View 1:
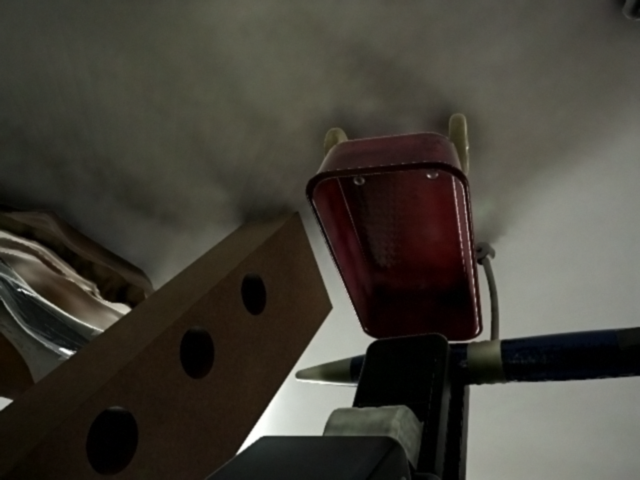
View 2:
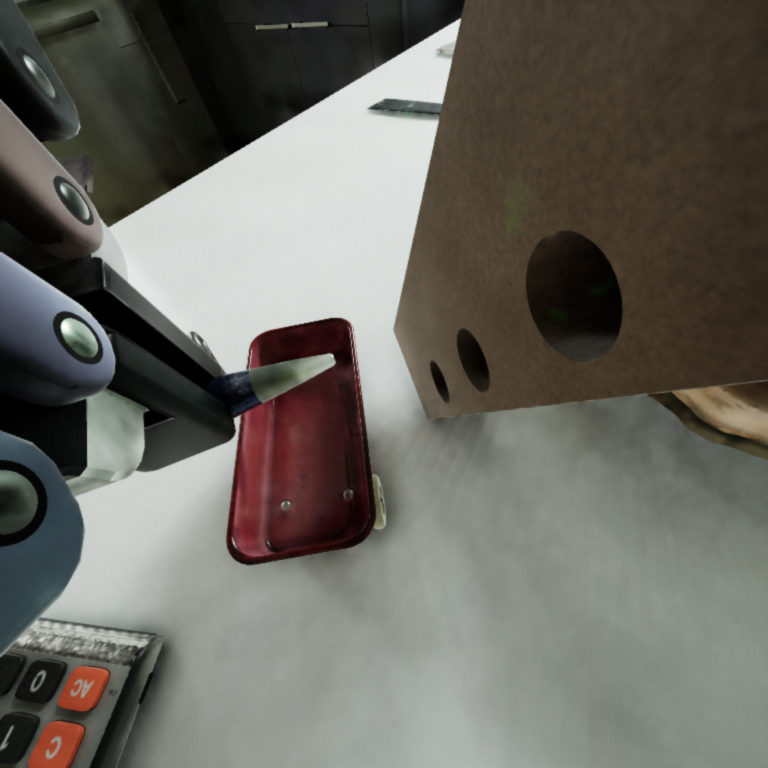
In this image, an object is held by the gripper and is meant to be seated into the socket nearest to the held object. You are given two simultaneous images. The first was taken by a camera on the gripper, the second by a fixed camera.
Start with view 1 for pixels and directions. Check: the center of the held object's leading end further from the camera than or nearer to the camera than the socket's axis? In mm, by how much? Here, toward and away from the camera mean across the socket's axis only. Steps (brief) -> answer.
View 1: leading end at (297, 375), socket at (197, 352)
View 2: leading end at (334, 358), socket at (472, 360)
Let g be the gap along the axis, d the offset away from view 1's camera, and s the offset downward in view 1
s ≈ 9.4 mm
In view 1 it looks 27.9 mm out along the axis: 0.76 g + 0.65 d - 0.02 s = 27.9
In view 2 it looks 29.4 mm out along the axis: 0.94 g + 0.3 d - 0.16 s = 29.4
Solving: g = 30.4 mm, d = 7.6 mm
Answer: 7.6 mm further
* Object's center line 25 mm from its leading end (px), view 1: (376, 370)
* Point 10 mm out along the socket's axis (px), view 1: (223, 349)
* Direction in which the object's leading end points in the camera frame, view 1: [-0.88, 0.17, 0.44]
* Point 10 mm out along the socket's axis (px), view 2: (432, 375)
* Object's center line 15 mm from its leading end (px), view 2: (273, 380)
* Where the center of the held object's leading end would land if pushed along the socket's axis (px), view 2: (451, 316)
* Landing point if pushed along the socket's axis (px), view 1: (214, 381)
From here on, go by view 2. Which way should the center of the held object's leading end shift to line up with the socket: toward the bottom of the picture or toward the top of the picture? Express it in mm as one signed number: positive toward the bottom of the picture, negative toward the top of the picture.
11.6
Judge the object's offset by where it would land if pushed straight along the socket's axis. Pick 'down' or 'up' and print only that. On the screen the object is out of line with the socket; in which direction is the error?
up
